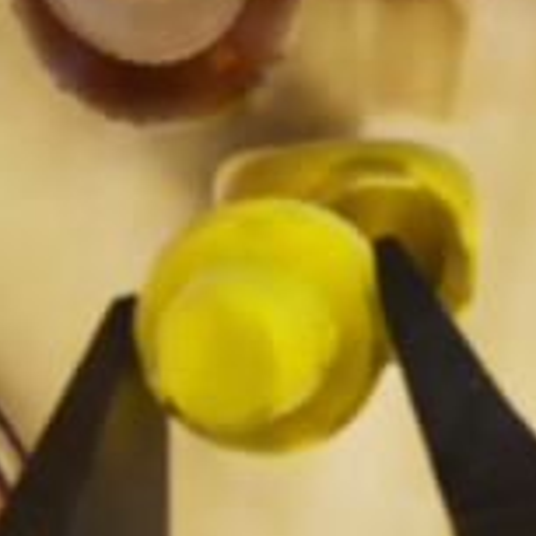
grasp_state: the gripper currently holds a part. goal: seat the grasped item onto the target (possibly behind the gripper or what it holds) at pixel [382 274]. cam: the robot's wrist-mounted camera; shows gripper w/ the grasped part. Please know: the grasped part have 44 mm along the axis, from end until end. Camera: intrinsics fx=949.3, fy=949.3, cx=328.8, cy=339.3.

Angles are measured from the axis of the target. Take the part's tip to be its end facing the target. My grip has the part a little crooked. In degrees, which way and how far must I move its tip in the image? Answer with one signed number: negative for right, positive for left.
14°

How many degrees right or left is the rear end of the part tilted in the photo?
14° left.

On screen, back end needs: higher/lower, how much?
Lower, 6°

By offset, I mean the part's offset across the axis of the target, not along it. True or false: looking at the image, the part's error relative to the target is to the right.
False

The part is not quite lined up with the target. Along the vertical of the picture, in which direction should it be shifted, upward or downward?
Upward

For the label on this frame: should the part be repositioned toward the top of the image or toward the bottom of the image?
Top

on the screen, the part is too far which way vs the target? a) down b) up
a
